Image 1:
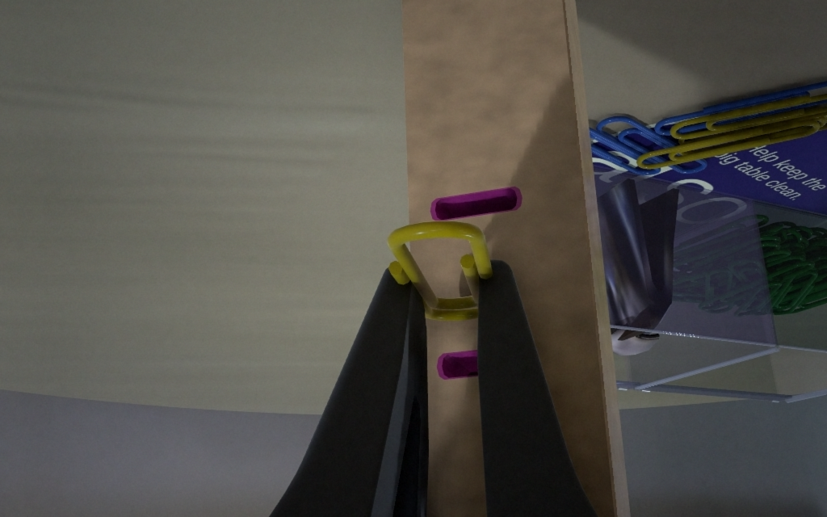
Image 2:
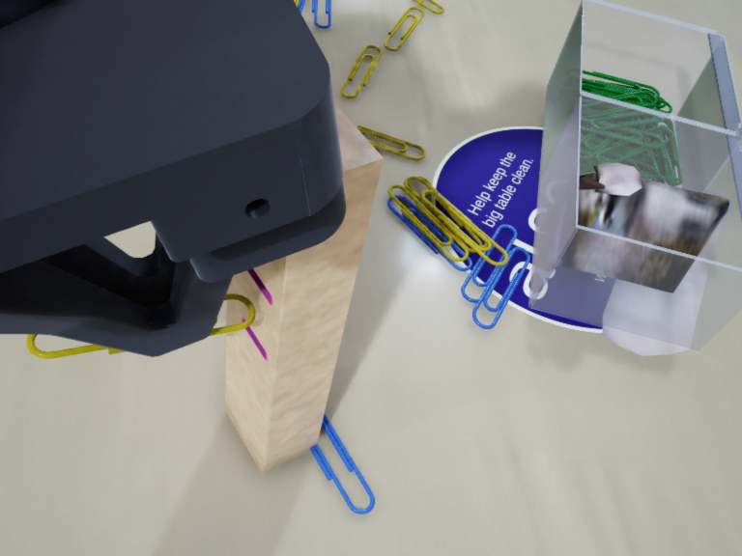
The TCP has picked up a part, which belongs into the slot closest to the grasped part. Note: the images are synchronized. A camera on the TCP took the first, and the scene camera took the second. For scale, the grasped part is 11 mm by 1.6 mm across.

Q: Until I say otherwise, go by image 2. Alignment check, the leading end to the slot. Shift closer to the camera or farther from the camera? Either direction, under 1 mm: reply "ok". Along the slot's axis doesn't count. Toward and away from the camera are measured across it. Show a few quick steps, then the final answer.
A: Image 2: leading end at x=254, y=308, slot at x=258, y=281
Image 1: leading end at x=463, y=315, slot at x=485, y=362
Let g be the gap along the axis, d the offset away from image 2's camera, and s the offset downward in image 2
s ≈ 5.7 mm
In image 2 it looks 3.2 mm out along the axis: 0.95 g + 0.32 d - 0.01 s = 3.2
In image 1 it looks -3.1 mm across the axis (down is positive): -0.98 d + 0.21 s = -3.1
Solving: g = 2.0 mm, d = 4.4 mm
So: Closer
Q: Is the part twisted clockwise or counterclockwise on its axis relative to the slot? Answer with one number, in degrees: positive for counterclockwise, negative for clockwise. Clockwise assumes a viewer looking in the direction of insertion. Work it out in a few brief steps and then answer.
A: Across its leading end, its midline runs from x=250, y=296 to x=259, y=319
Matched to the slot, that would run from x=250, y=296 to x=259, y=319
So it's rolled about 0°
So: 0
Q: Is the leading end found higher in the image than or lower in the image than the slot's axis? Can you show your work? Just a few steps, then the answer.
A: Leading end at x=254, y=308, slot at x=258, y=281
Gap along the axis ≈ 1.9 mm
Pushed straight in, it lands at x=261, y=305
Its miss has a component of 23.5 px down in the image
Scale that way ≈ 4.15 px/mm
Offset = 23.5 / 4.15 = 5.7 mm
So: Lower
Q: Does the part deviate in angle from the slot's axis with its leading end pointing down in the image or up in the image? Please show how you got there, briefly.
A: Leading end at x=254, y=308
50 mm back along its center line: x=29, y=347
If it were straight, that would be at x=43, y=394
The difference has a component of 49.0 px up in the image
At about 4.73 px/mm, that's 49.0 / 4.73 = 10.4 mm
Its rear end leans asin(10.4 / 50) = 12° that way, so its leading end points down in the image
So: Down
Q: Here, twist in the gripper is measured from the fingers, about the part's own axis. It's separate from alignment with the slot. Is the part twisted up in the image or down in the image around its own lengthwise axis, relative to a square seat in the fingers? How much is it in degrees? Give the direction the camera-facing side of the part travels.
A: 2° up
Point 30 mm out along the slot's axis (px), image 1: x=423, y=309
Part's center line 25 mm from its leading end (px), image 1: x=447, y=282
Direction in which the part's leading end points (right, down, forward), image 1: [0.13, 0.22, 0.97]
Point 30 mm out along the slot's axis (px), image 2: x=136, y=328
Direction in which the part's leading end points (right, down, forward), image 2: [0.88, -0.15, 0.45]
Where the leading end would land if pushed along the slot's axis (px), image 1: x=466, y=318
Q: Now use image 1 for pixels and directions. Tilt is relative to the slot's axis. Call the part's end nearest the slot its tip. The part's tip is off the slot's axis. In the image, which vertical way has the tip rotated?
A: Up
